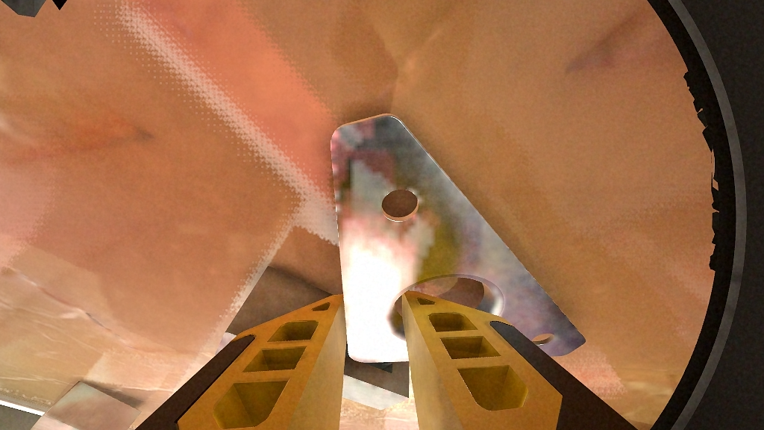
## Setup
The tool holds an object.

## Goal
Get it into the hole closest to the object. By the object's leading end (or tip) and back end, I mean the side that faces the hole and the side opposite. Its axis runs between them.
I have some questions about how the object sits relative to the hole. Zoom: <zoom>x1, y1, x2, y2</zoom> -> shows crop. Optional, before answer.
<zoom>180, 70, 540, 430</zoom>
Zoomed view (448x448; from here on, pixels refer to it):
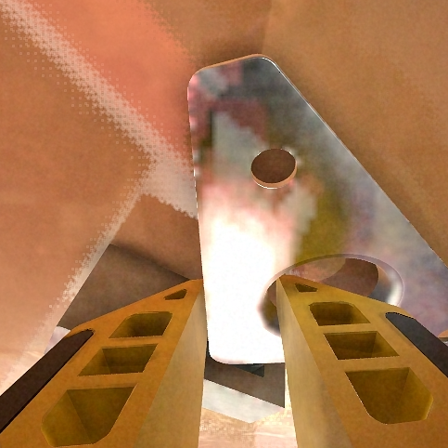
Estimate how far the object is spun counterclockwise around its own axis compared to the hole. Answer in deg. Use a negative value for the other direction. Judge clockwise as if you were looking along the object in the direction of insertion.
6
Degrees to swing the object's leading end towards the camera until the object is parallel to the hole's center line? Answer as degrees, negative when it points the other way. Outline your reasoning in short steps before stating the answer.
If it were straight, the object would be seen about 32° from end-on
It's seen about 47° from end-on
Its back end leans 47 - 32 = 15° away from the camera, so its leading end points towards the camera
Answer: -15
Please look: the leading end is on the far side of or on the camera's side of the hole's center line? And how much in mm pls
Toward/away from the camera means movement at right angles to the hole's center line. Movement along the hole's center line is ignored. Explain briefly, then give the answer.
Leading end at (217, 358), hole at (225, 356)
Gap along the axis ≈ 3.3 mm
Pushed straight in, it lands at (213, 361)
Its miss has a component of 13.1 px towards the camera
Scale that way ≈ 2.45 px/mm
Offset = 13.1 / 2.45 = 5.3 mm
Answer: camera's side, 5.3 mm
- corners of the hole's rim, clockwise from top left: (184, 333), (264, 365), (263, 378), (180, 346)
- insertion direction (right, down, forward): [-0.53, 0.65, 0.54]
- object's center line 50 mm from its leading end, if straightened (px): (305, 298)
